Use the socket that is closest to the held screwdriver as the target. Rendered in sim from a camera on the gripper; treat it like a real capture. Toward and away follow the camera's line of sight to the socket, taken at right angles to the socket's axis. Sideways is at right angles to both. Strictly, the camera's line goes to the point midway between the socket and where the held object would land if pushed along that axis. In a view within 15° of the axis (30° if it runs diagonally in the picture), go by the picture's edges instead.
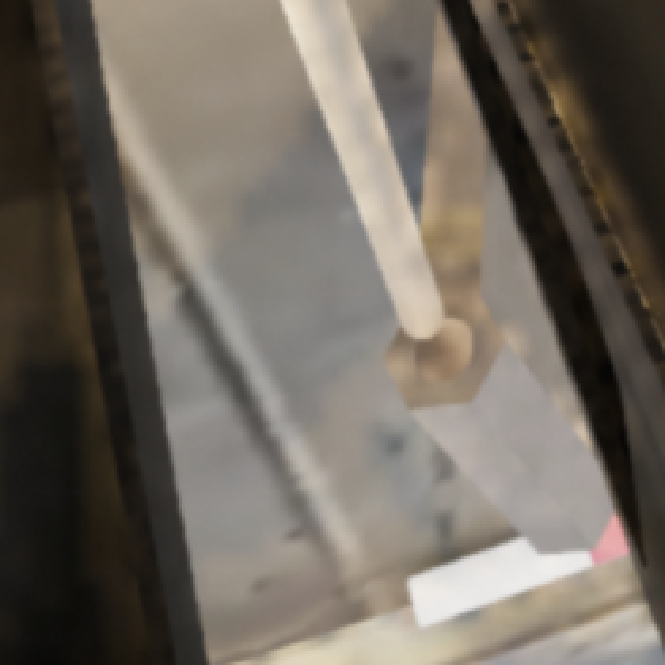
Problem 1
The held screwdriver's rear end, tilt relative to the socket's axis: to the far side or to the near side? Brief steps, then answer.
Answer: Leading end at [423, 319]
50 mm back along its center line: [339, 91]
If it were straight, that would be at [209, 57]
The difference has a component of 97.6 px to the near side
At about 9.35 px/mm, that's 97.6 / 9.35 = 10.4 mm
Its rear end leans asin(10.4 / 50) = 12° that way, so its leading end points to the far side
Answer: Near side
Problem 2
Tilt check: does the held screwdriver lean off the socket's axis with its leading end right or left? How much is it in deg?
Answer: 7° left
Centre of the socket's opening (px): [443, 349]
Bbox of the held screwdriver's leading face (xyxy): [401, 297, 444, 340]
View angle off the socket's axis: 32°
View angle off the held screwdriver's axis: 22°
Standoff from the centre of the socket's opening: 2.8 mm
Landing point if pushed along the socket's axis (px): [432, 331]
